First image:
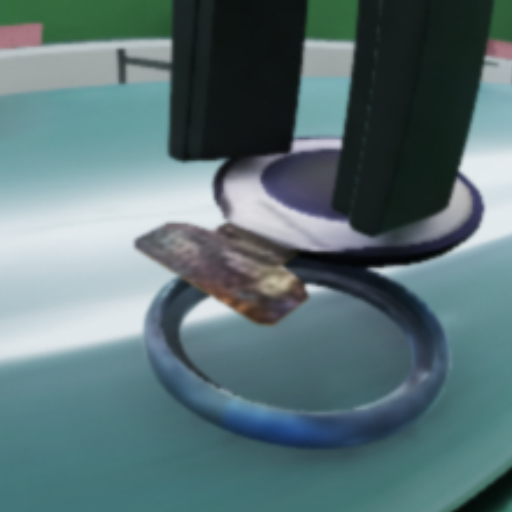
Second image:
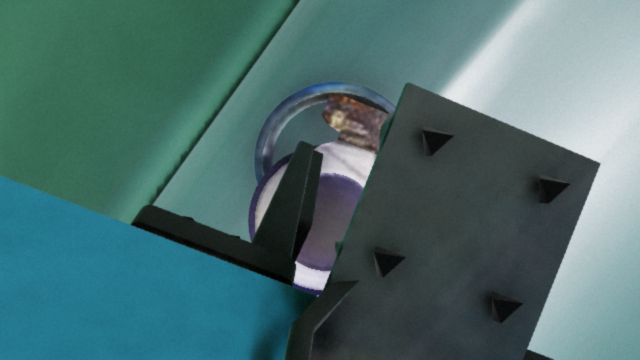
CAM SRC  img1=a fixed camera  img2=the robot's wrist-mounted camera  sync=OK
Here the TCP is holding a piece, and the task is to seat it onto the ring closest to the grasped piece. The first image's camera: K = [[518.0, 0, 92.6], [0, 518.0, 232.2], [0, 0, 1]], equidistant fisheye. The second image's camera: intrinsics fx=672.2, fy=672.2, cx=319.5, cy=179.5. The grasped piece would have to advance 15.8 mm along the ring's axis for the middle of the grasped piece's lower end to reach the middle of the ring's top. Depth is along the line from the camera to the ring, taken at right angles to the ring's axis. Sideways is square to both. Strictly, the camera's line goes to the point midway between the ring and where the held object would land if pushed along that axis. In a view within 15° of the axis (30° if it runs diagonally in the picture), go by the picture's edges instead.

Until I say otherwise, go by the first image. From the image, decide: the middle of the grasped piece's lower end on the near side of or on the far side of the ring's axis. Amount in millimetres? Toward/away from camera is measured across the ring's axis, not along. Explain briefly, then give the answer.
The first image: leading end at [324, 211], ring at [301, 315]
The second image: leading end at [335, 198], ring at [336, 165]
Let g be the gap along the axis, d the offset away from the first image's camera, and s the offset to the right in the first image
s ≈ 1.3 mm
In the first image it looks 15.6 mm out along the axis: 0.86 g + 0.51 d = 15.6
In the second image it looks 9.0 mm out along the axis: 0.33 g + 0.94 d + 0.09 s = 9.0
Solving: g = 15.8 mm, d = 3.9 mm
=> 3.9 mm to the far side
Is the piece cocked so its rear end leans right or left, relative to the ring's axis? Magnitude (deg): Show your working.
Leading end at [324, 211]
10 mm back along its center line: [327, 147]
If it were straight, that would be at [329, 145]
The difference has a component of 2.3 px left
At about 6.86 px/mm, that's 2.3 / 6.86 = 0.3 mm
Its rear end leans asin(0.3 / 10) = 2° that way, so its leading end points right
=> 2° left
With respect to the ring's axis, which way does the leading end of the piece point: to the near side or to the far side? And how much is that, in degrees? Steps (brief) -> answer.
If it were straight, the piece would be seen about 71° from end-on
It's seen about 63° from end-on
Its rear end leans 71 - 63 = 8° to the near side, so its leading end points to the far side
=> 8° to the far side
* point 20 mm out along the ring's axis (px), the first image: [317, 191]
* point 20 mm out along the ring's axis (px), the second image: [338, 189]
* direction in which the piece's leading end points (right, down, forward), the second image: [-0.02, -0.22, 0.98]
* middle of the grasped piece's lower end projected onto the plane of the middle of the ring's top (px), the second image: [334, 178]
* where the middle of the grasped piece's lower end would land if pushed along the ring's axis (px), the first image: [311, 304]
